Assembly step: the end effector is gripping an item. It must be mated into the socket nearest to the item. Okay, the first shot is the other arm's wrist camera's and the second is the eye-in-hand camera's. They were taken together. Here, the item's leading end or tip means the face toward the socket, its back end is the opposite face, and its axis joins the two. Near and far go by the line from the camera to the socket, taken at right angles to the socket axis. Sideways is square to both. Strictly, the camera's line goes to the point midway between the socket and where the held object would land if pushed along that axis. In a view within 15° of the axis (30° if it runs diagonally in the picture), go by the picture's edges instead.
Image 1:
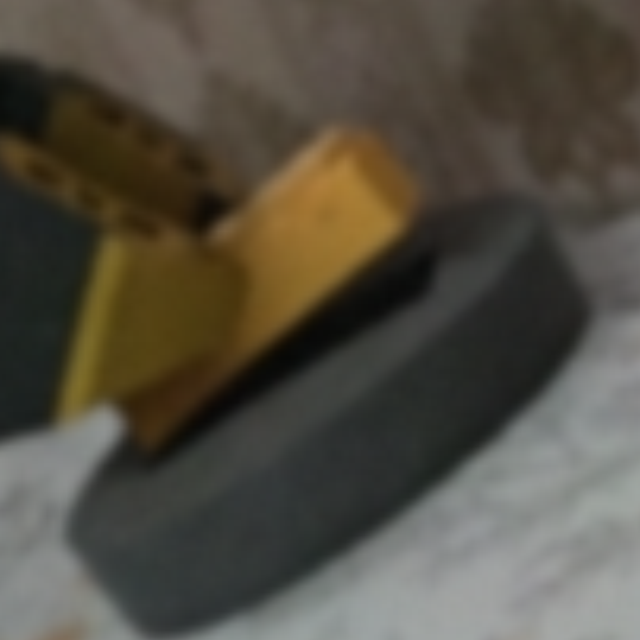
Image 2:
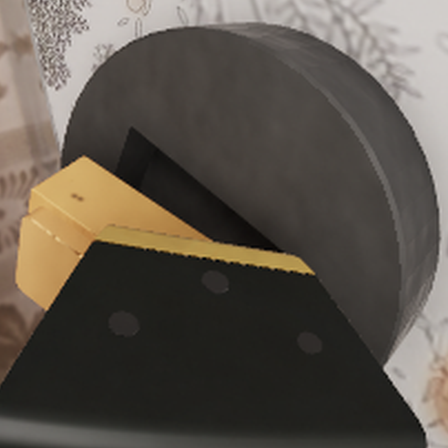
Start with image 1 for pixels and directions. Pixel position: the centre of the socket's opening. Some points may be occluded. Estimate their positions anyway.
[292, 355]
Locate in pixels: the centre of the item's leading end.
[284, 316]
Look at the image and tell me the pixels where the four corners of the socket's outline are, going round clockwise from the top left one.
[167, 415], [441, 242], [431, 294], [143, 478]
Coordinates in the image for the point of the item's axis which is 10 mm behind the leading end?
[255, 283]
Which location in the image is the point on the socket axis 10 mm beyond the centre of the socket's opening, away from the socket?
[269, 318]
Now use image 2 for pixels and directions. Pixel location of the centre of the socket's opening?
[197, 247]
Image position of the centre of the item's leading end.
[169, 267]
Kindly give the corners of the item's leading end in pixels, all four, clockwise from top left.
[83, 154], [301, 298], [251, 371], [65, 240]
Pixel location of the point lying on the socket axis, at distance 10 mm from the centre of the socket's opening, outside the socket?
[172, 261]
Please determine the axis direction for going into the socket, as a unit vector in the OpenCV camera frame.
[0.60, -0.30, 0.75]
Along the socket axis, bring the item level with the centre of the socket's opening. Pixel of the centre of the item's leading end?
[187, 256]
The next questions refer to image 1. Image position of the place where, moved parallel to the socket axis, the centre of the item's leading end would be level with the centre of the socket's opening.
[300, 342]
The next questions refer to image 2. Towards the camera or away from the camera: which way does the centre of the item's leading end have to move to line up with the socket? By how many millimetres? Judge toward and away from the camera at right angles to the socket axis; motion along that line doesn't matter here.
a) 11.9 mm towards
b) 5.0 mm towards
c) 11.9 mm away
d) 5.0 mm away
b
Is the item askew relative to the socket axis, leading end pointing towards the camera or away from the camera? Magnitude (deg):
0°
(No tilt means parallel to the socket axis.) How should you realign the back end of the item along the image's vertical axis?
Tilt it up
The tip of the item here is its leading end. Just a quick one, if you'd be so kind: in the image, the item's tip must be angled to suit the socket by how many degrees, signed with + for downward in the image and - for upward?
+11°
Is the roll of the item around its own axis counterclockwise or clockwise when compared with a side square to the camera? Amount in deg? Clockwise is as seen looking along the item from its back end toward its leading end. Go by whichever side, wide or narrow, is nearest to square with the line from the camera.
Counterclockwise, 16°
